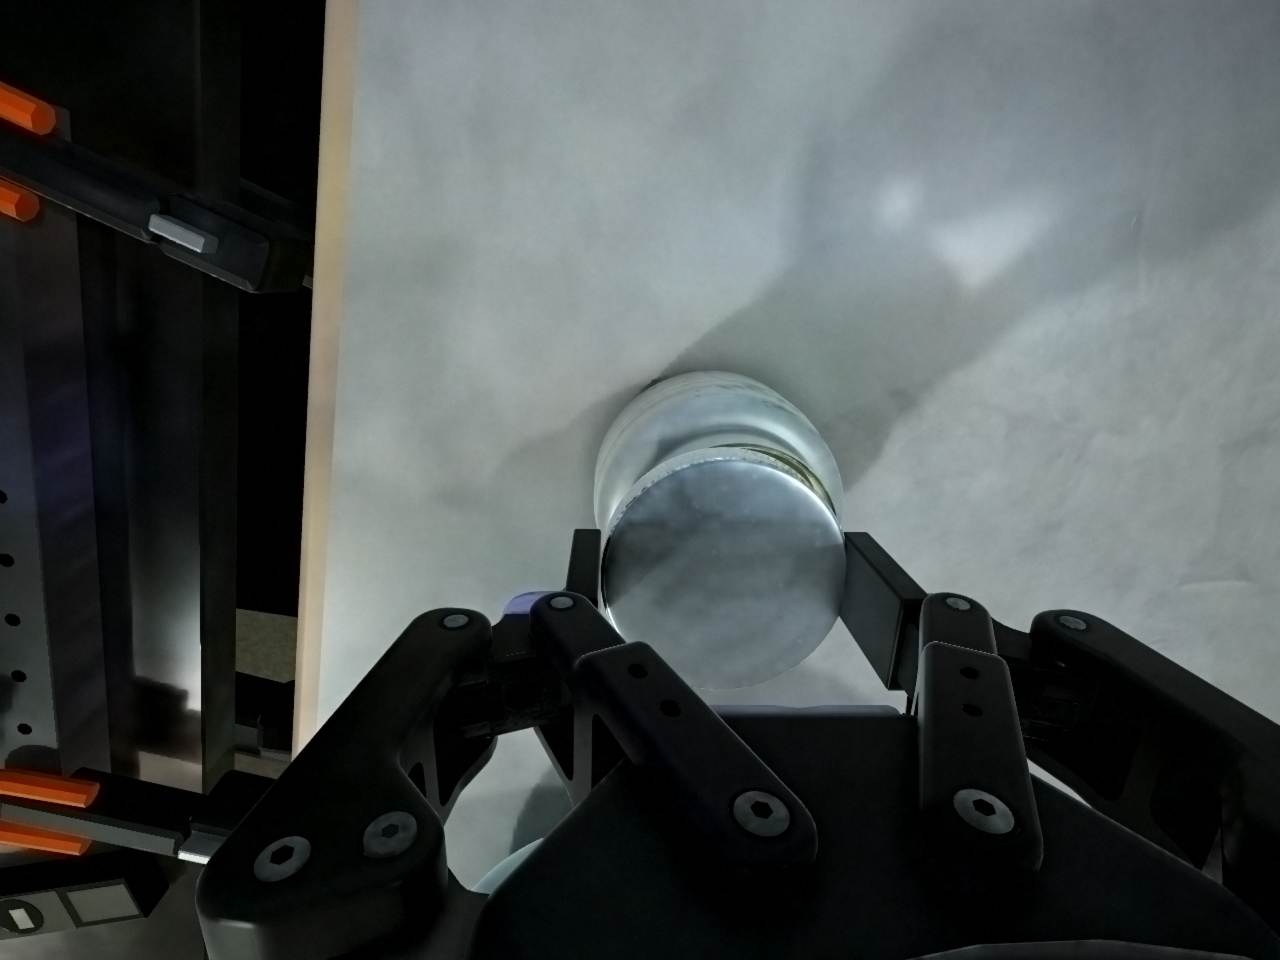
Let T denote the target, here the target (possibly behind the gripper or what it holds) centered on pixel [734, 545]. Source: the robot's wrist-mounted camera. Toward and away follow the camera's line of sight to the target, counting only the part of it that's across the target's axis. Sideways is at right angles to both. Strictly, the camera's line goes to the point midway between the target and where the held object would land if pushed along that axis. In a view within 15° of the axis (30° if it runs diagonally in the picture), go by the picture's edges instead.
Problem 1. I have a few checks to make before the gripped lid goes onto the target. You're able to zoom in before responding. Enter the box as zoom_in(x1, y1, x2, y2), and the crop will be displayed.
zoom_in(470, 270, 900, 700)
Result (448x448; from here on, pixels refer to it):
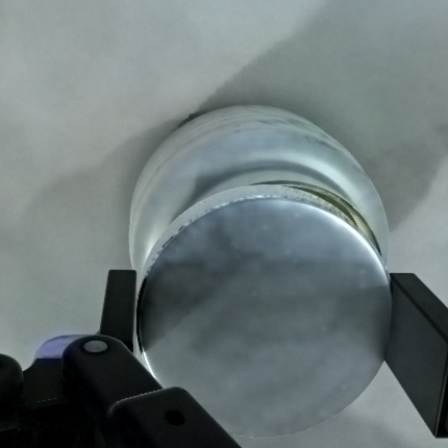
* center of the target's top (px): [275, 287]
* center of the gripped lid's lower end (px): [259, 304]
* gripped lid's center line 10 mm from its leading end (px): [264, 319]
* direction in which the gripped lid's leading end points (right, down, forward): [-0.02, -0.25, 0.97]
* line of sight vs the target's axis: 26 degrees
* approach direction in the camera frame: [-0.04, -0.31, 0.95]
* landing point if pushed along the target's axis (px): [256, 295]

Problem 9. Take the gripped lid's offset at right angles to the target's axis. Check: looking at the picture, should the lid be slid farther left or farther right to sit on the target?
Farther right

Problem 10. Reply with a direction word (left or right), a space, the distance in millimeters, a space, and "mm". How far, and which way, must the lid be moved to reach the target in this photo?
right 5.7 mm

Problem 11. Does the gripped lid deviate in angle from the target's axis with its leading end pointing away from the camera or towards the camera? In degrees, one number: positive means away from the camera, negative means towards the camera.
4
